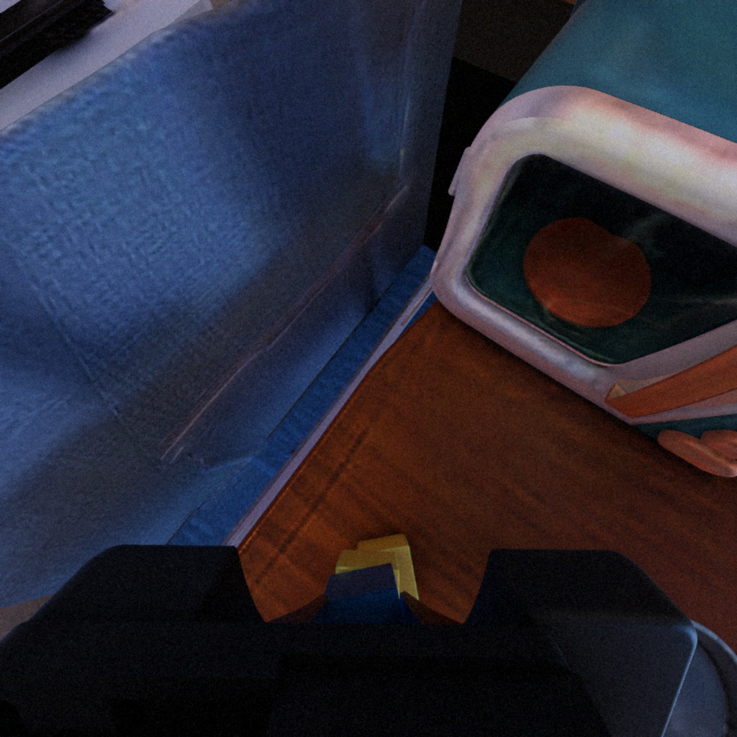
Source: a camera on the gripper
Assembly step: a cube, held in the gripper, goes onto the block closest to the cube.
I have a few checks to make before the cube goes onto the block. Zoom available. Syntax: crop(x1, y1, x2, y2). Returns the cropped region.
crop(270, 510, 440, 680)
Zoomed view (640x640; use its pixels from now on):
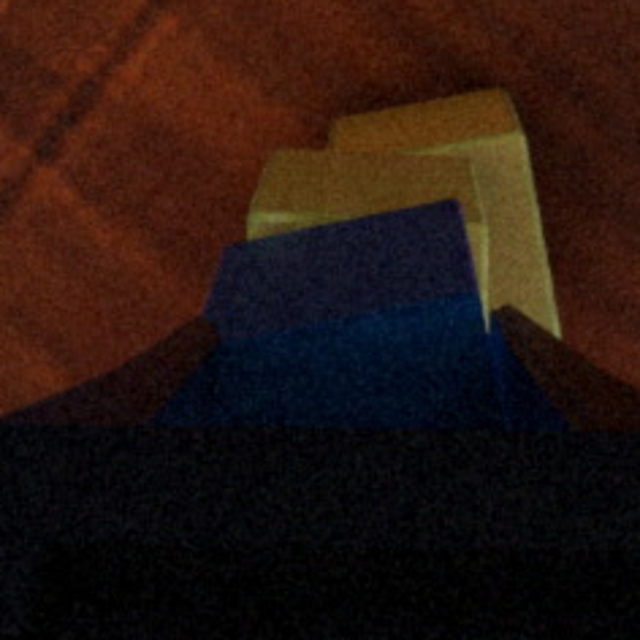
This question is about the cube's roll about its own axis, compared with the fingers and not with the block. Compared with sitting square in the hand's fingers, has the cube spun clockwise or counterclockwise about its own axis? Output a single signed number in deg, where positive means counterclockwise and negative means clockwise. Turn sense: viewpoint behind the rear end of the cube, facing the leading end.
+11
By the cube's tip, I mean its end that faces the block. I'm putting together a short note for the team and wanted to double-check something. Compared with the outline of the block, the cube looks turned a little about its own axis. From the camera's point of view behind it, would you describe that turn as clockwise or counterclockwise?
Counterclockwise
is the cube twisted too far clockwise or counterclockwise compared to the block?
counterclockwise
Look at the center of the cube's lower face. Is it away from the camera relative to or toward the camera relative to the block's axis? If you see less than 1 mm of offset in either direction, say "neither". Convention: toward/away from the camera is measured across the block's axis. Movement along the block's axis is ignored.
neither
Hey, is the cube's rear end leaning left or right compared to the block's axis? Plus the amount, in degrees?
1° right
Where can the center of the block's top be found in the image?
(366, 364)
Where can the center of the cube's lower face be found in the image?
(363, 360)
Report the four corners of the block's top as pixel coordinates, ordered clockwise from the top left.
(245, 212), (488, 215), (493, 525), (236, 522)
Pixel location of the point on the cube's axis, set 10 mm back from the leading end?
(362, 402)
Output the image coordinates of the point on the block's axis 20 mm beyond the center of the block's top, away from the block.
(362, 452)
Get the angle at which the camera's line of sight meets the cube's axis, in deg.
21
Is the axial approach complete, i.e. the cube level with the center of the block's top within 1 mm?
yes
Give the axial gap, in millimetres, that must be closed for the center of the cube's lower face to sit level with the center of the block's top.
0.6 mm
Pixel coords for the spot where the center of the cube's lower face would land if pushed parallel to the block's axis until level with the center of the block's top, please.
(363, 357)
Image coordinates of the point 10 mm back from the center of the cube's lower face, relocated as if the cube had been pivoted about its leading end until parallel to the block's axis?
(361, 400)
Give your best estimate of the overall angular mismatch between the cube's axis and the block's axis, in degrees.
1
